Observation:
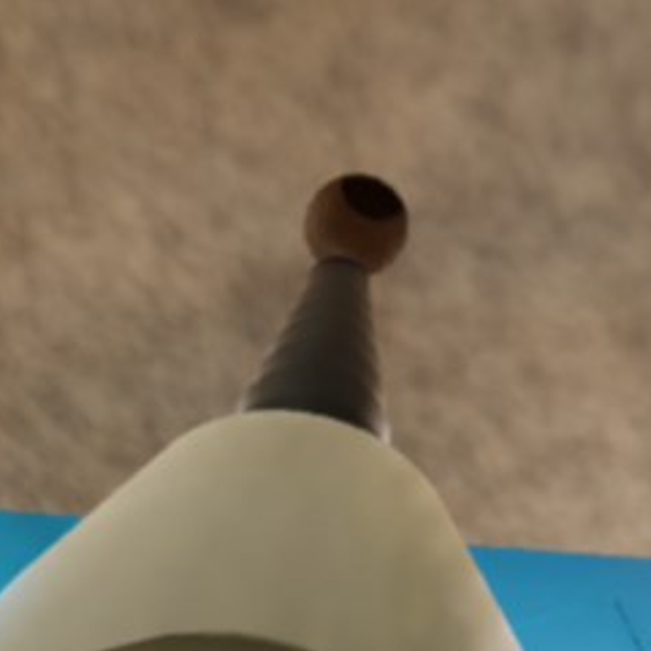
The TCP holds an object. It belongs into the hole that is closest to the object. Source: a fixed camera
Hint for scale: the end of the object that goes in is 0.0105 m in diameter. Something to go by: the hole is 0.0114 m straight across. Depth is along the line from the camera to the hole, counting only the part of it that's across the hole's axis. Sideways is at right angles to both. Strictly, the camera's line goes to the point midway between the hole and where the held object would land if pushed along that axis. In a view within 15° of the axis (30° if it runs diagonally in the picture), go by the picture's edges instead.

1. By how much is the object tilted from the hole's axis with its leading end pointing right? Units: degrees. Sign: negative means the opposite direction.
-5

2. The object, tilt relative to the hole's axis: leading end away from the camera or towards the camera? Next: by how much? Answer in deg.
0°

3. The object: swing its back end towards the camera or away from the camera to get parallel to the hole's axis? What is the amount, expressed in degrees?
0°

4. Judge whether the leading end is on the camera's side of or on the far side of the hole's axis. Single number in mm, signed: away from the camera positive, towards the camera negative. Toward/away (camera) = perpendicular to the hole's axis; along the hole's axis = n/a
3.6

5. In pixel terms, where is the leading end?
(338, 285)

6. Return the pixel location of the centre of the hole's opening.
(355, 227)

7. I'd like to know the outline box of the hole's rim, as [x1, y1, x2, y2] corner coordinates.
[304, 174, 408, 278]

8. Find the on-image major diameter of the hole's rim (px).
105

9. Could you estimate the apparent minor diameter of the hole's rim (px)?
103

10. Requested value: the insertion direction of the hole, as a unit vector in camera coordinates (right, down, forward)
[0.26, -0.45, 0.86]

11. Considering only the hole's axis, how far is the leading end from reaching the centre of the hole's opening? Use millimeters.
Unclear from nearly end-on: about 6 to 17 mm. A look from the side would help.

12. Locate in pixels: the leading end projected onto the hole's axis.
(344, 249)

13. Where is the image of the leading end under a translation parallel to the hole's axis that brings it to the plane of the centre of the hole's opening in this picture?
(349, 261)
